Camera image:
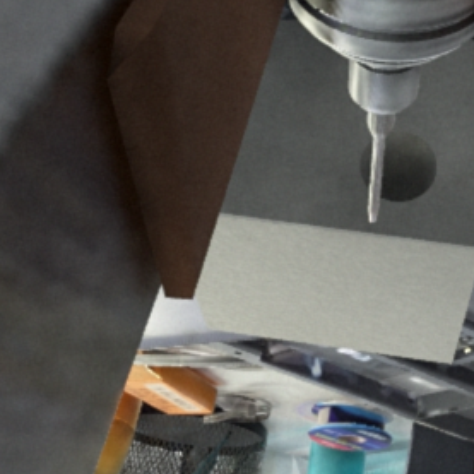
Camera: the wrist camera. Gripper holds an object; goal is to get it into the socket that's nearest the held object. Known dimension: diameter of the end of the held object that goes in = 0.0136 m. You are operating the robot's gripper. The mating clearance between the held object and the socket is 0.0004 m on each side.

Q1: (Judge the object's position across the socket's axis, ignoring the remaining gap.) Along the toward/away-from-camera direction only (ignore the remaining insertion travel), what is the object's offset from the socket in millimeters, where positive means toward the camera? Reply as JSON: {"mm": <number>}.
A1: {"mm": 18}
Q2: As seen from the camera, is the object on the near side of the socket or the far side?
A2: near
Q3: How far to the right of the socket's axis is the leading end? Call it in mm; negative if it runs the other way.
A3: -4
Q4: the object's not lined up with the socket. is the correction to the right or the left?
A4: to the right
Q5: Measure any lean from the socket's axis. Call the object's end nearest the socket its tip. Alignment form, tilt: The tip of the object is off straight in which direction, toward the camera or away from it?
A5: The tip is off straight by 11.8° toward the camera.
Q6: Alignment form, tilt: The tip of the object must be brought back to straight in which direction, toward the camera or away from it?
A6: The tip must be brought back 11.8° away from the camera.
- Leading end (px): (372, 221)
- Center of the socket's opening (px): (398, 165)
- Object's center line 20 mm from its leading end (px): (380, 127)
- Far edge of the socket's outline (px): (400, 130)
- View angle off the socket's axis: 29.3°
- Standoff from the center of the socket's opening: 15 mm
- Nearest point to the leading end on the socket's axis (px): (402, 120)
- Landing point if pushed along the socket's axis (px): (371, 262)
